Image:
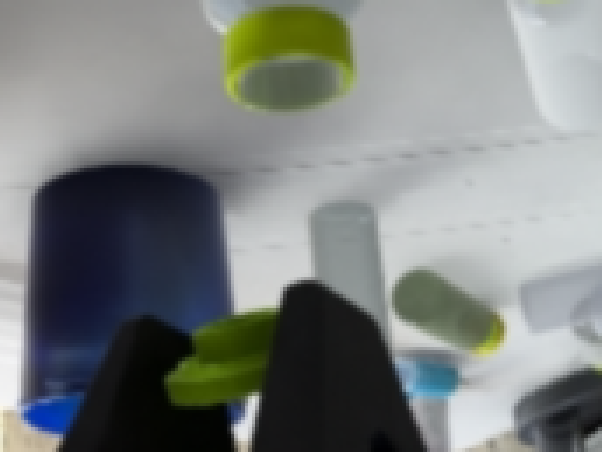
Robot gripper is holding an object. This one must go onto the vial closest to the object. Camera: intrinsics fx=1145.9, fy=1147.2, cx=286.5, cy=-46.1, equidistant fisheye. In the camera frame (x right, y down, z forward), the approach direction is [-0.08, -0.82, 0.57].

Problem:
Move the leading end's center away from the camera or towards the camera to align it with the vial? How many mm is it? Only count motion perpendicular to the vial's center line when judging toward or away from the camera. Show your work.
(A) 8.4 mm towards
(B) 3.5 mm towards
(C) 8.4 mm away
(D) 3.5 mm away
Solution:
Leading end at (236, 320), vial at (291, 84)
Gap along the axis ≈ 25.1 mm
Pushed straight on, it lands at (223, 104)
Its miss has a component of 15.0 px away from the camera
Scale that way ≈ 4.24 px/mm
Offset = 15.0 / 4.24 = 3.5 mm
Answer: B

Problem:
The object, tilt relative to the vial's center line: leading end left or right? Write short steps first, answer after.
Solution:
Leading end at (236, 320)
10 mm back along its center line: (263, 411)
If it were straight, that would be at (243, 414)
The difference has a component of 19.3 px right
At about 9.92 px/mm, that's 19.3 / 9.92 = 1.9 mm
Its tail end leans asin(1.9 / 10) = 11° that way, so its leading end points left
Answer: Left

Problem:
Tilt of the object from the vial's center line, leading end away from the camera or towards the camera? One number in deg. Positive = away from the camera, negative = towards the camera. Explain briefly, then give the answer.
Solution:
If it were straight, the object would be seen about 73° from end-on
It's seen about 97° from end-on
Its tail end leans 97 - 73 = 24° away from the camera, so its leading end points towards the camera
Answer: -24
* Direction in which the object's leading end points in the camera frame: [-0.27, -0.95, 0.17]
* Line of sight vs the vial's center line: 62 deg
